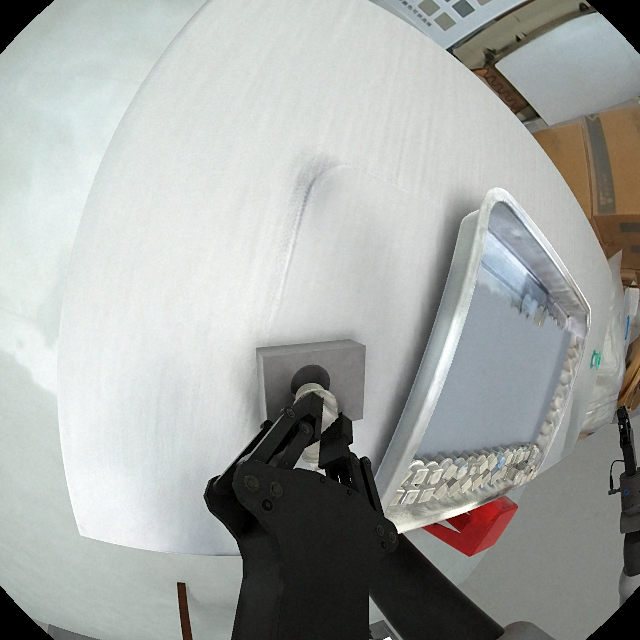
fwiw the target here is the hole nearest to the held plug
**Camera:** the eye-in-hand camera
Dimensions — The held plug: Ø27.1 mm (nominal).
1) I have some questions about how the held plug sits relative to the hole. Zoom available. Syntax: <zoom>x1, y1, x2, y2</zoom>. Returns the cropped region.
<zoom>250, 350, 350, 450</zoom>
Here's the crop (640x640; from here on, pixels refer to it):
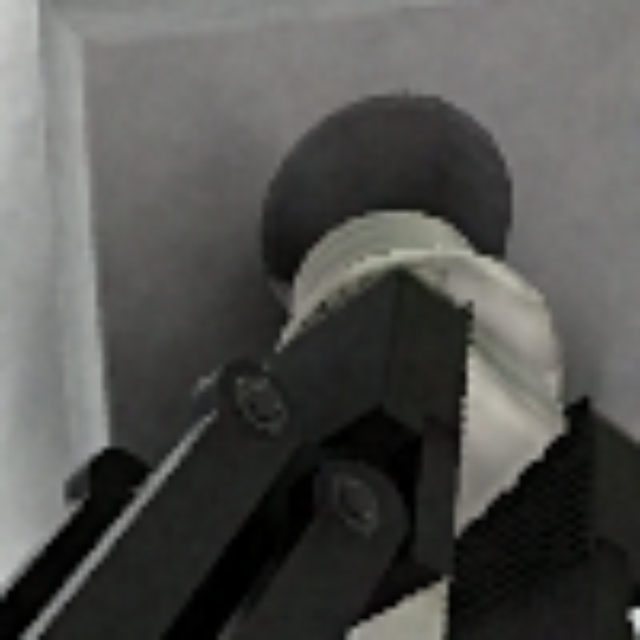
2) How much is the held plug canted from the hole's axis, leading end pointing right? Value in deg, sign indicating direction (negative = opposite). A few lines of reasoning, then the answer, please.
Leading end at [386, 292]
10 mm back along its center line: [404, 342]
If it were straight, that would be at [423, 329]
The difference has a component of 18.1 px left
At about 9.83 px/mm, that's 18.1 / 9.83 = 1.8 mm
Its back end leans asin(1.8 / 10) = 10° that way, so its leading end points right
Answer: 10
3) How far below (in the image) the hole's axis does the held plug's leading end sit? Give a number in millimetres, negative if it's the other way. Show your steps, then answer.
Leading end at [386, 292], hole at [389, 222]
Gap along the axis ≈ 7.5 mm
Pushed straight in, it lands at [361, 266]
Its miss has a component of 40.2 px down in the image
Scale that way ≈ 8.84 px/mm
Offset = 40.2 / 8.84 = 4.5 mm
Answer: 4.5
